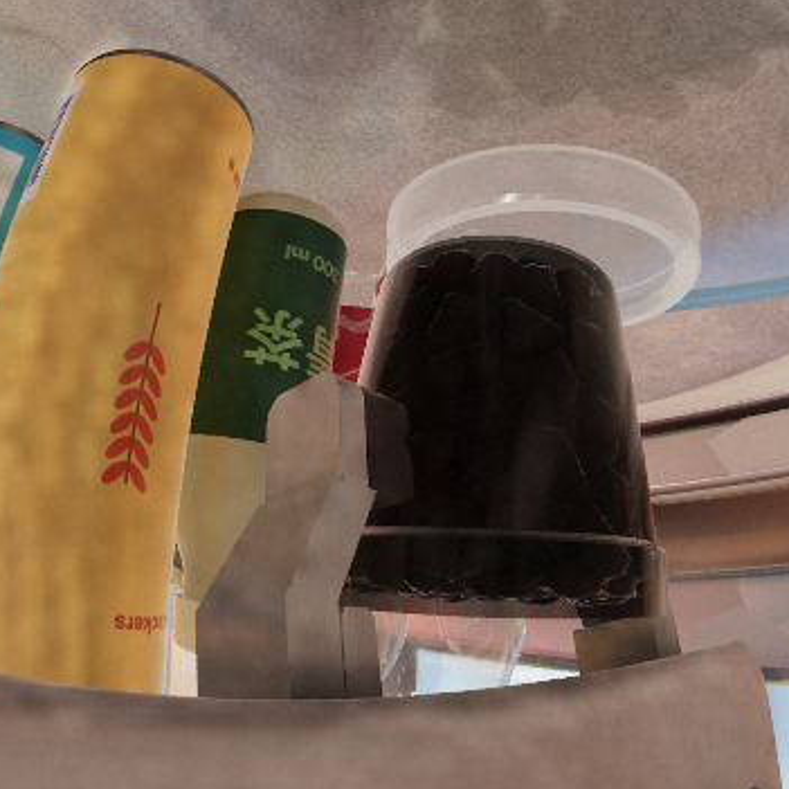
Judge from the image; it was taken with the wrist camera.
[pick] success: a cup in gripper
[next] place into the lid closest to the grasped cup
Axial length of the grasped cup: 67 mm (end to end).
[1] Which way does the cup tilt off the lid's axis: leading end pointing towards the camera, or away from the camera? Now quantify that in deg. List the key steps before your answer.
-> If it were straight, the cup would be seen about 66° from end-on
It's seen about 62° from end-on
Its rear end leans 66 - 62 = 4° towards the camera, so its leading end points away from the camera
=> Away, 4°
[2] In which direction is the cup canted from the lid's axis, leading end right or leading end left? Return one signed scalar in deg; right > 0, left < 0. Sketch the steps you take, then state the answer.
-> Leading end at (498, 297)
50 mm back along its center line: (490, 530)
If it were straight, that would be at (490, 532)
The difference has a component of 0.9 px right
At about 5.24 px/mm, that's 0.9 / 5.24 = 0.2 mm
Its rear end leans asin(0.2 / 50) = 0° that way
=> 0
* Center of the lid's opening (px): (543, 282)
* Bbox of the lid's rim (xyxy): [407, 211, 679, 331]
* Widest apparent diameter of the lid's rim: 272 px
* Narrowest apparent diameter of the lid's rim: 120 px
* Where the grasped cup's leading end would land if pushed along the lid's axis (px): (499, 281)
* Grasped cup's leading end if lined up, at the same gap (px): (543, 298)
